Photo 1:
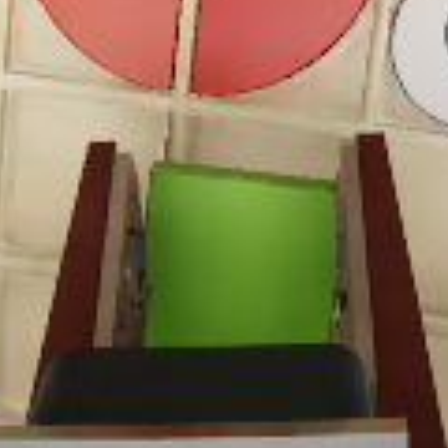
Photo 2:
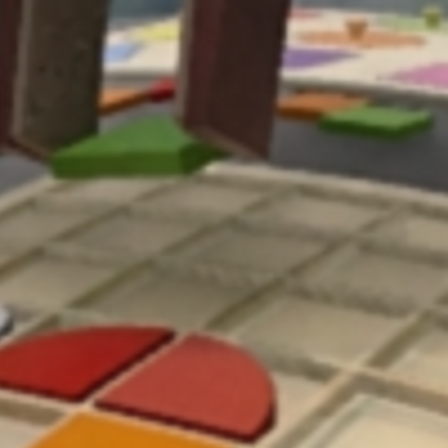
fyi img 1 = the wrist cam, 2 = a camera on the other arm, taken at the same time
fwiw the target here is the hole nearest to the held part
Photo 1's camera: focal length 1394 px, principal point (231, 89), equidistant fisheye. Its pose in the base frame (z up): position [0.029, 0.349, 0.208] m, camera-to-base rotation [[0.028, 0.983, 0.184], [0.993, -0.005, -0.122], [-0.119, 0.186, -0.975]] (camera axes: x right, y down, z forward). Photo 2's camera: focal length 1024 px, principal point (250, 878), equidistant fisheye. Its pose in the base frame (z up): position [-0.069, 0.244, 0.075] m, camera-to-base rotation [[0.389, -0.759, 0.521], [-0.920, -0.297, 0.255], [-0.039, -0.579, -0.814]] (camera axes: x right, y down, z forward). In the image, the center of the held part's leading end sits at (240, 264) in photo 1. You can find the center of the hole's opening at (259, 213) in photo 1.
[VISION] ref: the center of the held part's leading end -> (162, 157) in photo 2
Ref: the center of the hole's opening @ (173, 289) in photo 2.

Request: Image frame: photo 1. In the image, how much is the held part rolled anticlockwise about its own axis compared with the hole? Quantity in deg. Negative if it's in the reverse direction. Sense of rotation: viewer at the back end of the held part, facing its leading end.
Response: 0
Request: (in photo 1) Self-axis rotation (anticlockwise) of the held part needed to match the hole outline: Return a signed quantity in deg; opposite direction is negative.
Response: 0
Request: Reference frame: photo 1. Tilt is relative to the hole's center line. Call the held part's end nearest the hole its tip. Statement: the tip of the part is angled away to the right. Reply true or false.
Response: false
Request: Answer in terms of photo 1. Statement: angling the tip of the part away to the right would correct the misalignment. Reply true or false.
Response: true
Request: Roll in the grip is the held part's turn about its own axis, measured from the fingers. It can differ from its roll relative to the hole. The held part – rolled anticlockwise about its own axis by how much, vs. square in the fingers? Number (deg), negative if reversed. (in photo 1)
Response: -9
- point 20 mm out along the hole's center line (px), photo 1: (244, 252)
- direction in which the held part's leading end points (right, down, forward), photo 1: [0.04, -0.19, 0.98]
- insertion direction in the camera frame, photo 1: [0.12, -0.19, 0.98]
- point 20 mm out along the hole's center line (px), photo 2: (164, 185)
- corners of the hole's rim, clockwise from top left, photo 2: (67, 307), (157, 257), (277, 275), (193, 328)
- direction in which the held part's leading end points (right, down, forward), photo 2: [0.11, 0.60, 0.79]
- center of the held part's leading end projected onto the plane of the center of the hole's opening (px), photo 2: (174, 289)
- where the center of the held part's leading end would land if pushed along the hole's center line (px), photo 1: (258, 213)
